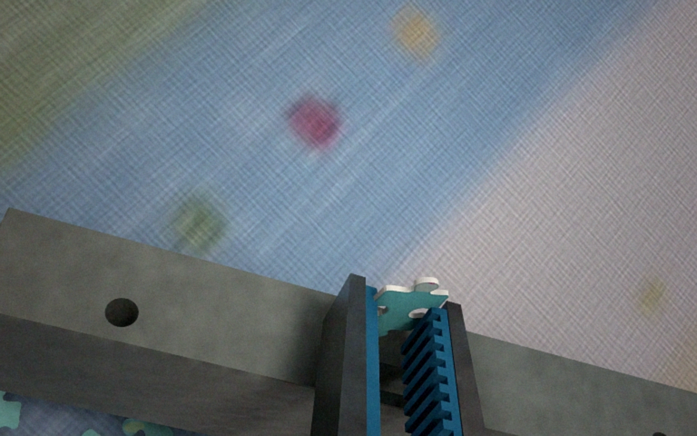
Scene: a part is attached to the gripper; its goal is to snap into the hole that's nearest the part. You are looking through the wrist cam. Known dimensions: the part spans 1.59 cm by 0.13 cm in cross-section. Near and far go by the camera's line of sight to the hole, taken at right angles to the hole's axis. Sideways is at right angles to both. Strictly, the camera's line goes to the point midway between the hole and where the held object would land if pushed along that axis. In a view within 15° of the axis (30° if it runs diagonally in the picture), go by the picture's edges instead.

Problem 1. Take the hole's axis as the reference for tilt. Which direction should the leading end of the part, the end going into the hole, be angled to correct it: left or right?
right
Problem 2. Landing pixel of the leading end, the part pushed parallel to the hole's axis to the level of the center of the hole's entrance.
(367, 341)
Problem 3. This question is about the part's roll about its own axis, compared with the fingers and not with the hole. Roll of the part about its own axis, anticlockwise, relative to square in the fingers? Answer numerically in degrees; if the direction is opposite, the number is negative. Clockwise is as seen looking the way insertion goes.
12
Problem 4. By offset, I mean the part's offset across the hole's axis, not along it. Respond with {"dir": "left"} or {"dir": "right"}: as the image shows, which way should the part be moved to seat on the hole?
{"dir": "right"}
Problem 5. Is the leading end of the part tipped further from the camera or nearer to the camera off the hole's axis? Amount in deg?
2 degrees further
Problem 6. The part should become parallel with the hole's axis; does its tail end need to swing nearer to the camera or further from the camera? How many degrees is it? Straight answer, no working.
2 degrees further
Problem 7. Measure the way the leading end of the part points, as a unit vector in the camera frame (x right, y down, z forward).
[-0.36, 0.51, 0.78]
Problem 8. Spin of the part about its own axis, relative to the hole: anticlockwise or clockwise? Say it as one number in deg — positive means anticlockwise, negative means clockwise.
12
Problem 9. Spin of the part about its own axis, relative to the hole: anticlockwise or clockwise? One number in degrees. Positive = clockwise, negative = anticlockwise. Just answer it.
-12
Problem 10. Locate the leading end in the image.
(373, 334)
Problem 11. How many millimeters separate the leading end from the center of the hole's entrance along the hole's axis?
3.6 mm
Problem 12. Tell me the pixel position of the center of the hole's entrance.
(419, 385)
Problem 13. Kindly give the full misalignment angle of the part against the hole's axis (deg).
4
